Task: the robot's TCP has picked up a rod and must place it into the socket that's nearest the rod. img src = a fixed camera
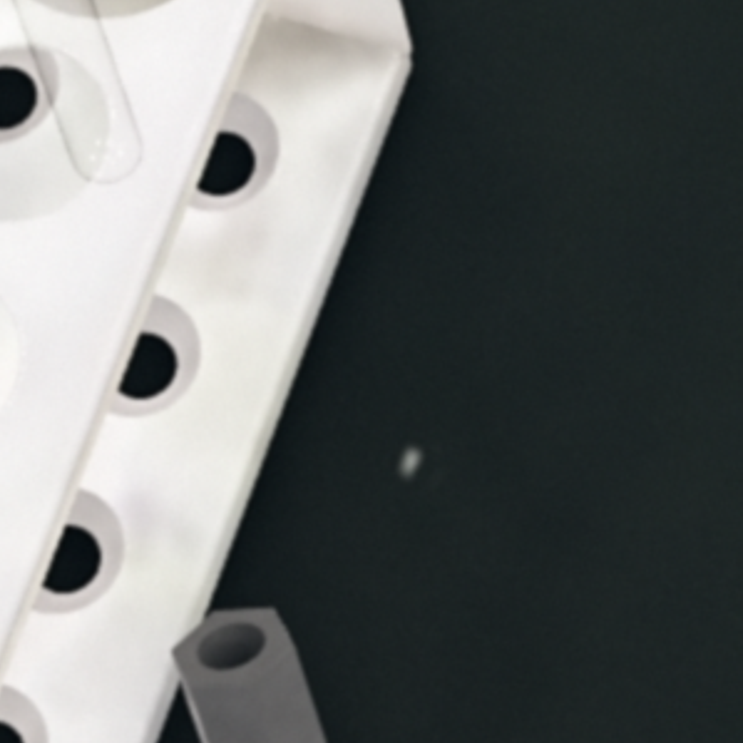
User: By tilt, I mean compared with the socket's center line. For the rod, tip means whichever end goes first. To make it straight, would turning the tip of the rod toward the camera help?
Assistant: Yes
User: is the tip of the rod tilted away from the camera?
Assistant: yes
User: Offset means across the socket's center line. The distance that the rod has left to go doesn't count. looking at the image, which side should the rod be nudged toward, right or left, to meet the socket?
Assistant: left
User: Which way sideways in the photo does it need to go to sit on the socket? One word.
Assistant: left
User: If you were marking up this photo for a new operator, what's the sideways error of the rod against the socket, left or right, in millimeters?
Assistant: Right, 4.4 mm
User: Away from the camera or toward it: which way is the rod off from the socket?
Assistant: toward
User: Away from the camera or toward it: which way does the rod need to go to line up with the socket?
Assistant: away
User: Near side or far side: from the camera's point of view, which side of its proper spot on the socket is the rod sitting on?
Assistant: Near side
